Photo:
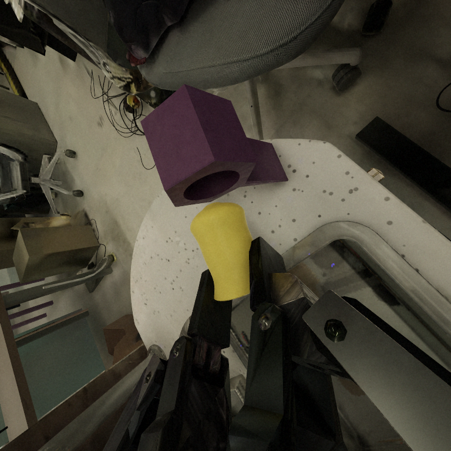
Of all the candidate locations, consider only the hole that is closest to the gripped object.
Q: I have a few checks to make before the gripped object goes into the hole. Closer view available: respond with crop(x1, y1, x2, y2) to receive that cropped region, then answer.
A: crop(100, 130, 290, 320)
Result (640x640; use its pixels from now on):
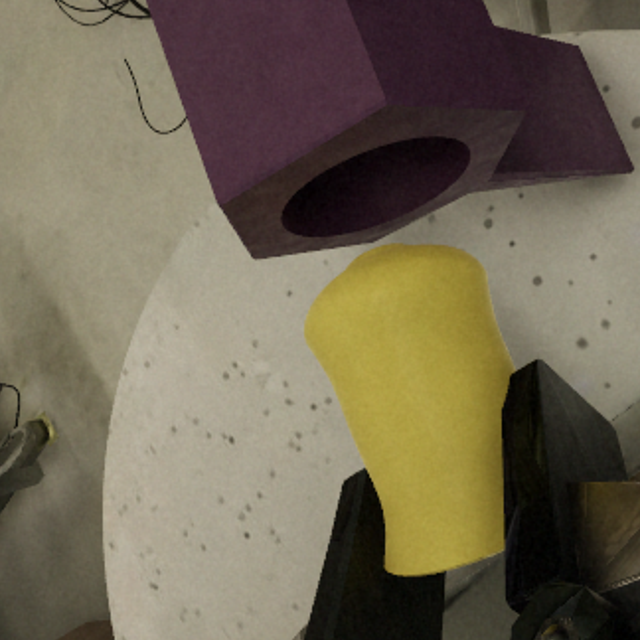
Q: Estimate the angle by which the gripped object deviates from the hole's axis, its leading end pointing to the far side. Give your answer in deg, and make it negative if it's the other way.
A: 0
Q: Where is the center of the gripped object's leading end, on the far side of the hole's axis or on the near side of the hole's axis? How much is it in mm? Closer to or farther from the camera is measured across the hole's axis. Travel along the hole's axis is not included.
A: Far side, 0.4 mm
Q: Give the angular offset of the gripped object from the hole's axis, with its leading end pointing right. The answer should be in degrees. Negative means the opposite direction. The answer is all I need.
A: 0
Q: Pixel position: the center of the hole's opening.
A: (378, 192)
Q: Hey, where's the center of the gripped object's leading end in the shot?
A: (375, 252)
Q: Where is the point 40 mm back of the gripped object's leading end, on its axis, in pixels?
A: (461, 471)
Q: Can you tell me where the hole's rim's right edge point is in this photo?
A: (470, 157)
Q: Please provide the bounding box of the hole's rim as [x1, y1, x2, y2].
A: [281, 136, 470, 237]
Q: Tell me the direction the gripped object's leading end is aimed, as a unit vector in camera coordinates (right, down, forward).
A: [-0.37, -0.92, 0.12]
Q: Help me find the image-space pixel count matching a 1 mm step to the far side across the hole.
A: 2.0
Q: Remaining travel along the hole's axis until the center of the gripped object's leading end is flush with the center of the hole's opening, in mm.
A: 9.8 mm
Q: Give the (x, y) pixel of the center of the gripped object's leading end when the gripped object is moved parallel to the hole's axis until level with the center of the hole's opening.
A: (356, 202)
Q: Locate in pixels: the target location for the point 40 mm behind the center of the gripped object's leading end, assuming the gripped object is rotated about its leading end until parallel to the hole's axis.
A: (459, 472)
